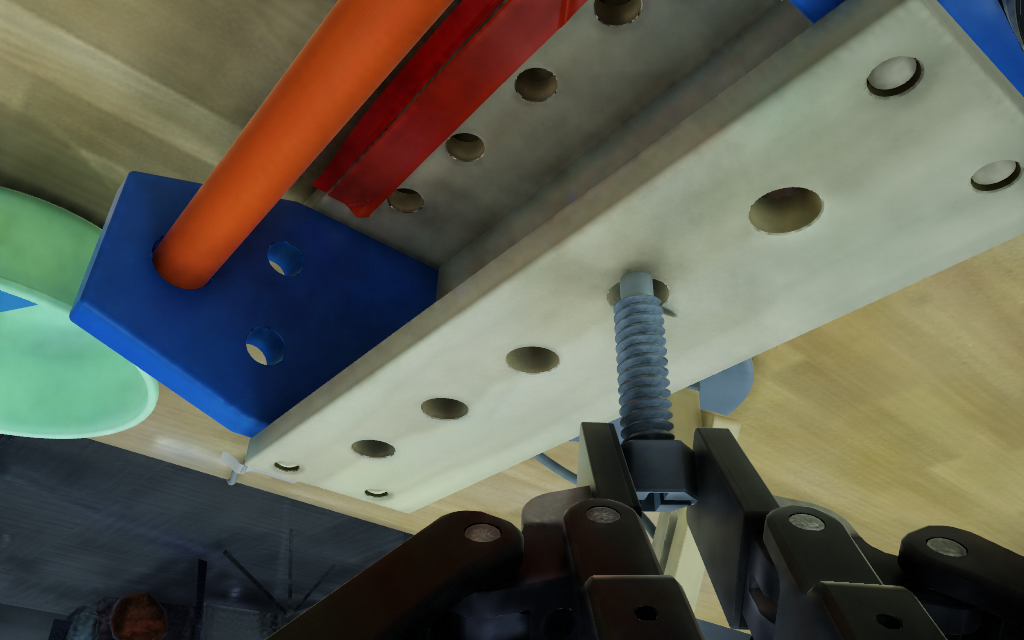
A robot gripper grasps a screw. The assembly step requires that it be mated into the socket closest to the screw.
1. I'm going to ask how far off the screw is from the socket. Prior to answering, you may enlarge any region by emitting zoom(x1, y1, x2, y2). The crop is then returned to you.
zoom(470, 190, 800, 520)
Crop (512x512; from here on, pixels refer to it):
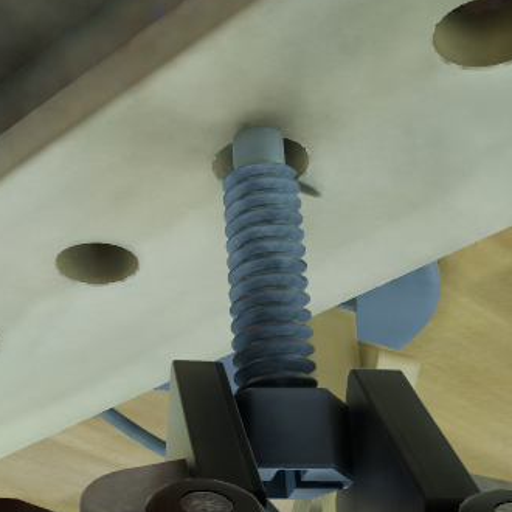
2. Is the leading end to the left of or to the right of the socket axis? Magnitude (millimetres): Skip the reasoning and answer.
0.4 mm left
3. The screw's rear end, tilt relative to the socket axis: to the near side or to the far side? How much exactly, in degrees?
7.2° to the far side
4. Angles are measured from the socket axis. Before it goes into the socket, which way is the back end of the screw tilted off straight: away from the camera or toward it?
The back end is tilted 7.2° away from the camera.
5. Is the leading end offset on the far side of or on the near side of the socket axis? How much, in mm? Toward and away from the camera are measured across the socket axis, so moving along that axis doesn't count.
9.2 mm to the near side
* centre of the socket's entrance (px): [261, 164]
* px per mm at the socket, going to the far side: 3.7
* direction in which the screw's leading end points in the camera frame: [0.00, -0.90, 0.44]
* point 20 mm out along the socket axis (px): [269, 278]
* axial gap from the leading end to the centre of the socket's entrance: 1.2 mm
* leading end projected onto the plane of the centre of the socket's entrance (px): [256, 129]
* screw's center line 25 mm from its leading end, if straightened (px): [266, 284]
